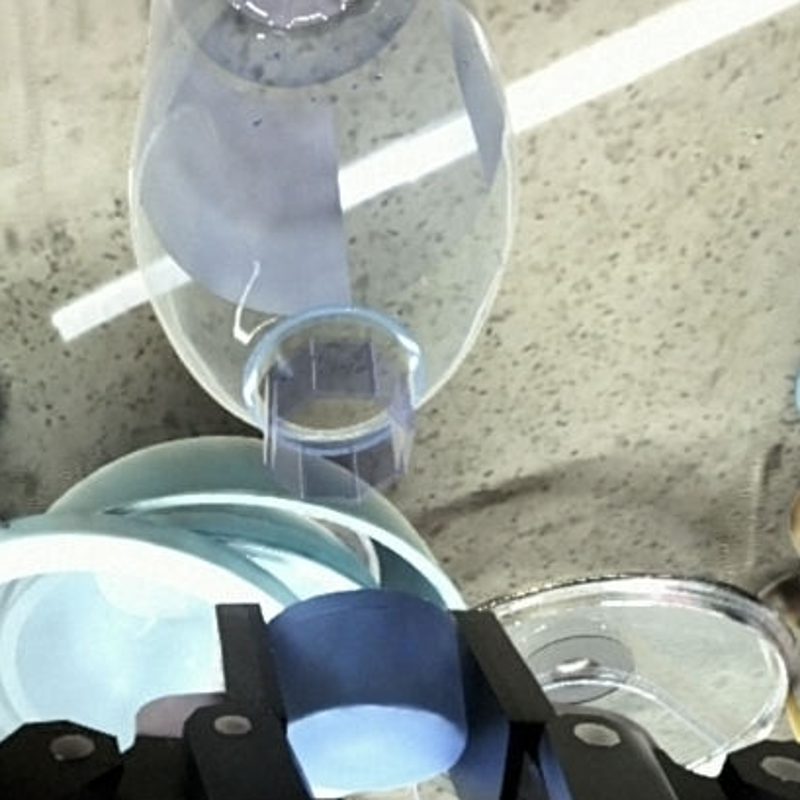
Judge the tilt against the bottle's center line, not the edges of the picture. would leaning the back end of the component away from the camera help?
no

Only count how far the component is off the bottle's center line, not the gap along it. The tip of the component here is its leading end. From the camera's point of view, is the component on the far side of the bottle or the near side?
The far side

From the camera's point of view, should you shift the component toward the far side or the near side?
The near side
